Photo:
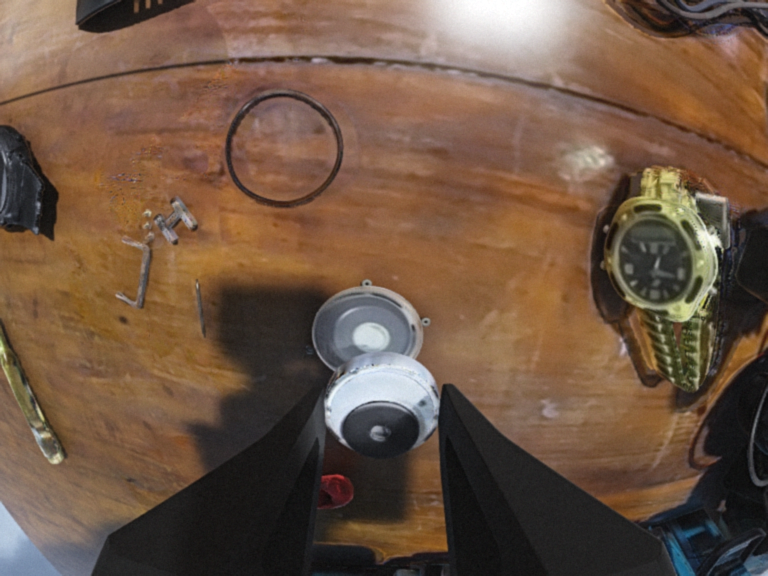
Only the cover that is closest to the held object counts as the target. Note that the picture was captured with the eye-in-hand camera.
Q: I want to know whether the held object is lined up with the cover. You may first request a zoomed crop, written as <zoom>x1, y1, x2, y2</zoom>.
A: <zoom>200, 220, 470, 490</zoom>
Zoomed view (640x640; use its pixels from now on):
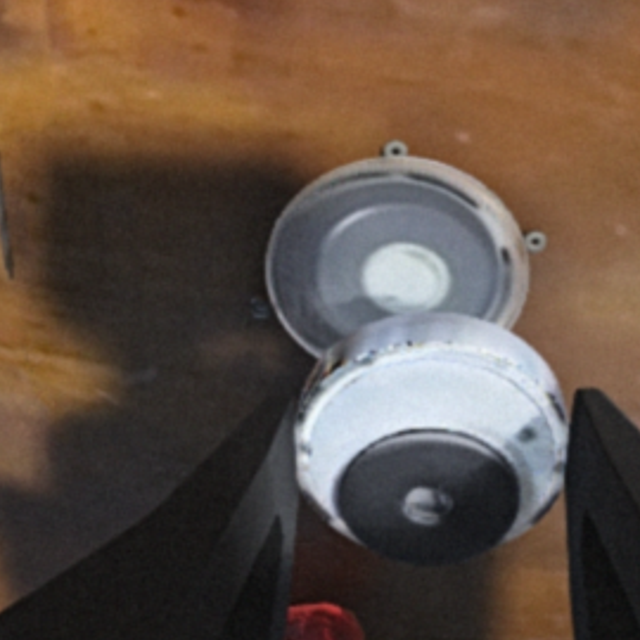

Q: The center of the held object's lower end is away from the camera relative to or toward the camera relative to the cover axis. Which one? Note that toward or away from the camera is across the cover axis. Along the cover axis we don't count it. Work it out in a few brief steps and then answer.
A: Leading end at [431, 427], cover at [403, 286]
Gap along the axis ≈ 32.6 mm
Pushed straight on, it lands at [436, 301]
Its miss has a component of 12.6 px away from the camera
Scale that way ≈ 5.38 px/mm
Offset = 12.6 / 5.38 = 2.3 mm
Answer: Away

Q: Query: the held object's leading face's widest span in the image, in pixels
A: 266 px

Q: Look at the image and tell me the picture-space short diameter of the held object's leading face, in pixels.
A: 212 px

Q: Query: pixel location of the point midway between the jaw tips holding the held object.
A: [431, 432]

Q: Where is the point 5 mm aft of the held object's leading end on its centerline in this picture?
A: [431, 450]

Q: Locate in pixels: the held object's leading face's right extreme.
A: [564, 433]

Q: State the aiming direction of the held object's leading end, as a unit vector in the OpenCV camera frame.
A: [0.00, -0.34, 0.94]

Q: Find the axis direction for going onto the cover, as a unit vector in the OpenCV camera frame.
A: [0.02, -0.37, 0.93]

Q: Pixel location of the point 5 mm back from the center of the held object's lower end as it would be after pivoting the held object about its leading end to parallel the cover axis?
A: [430, 451]
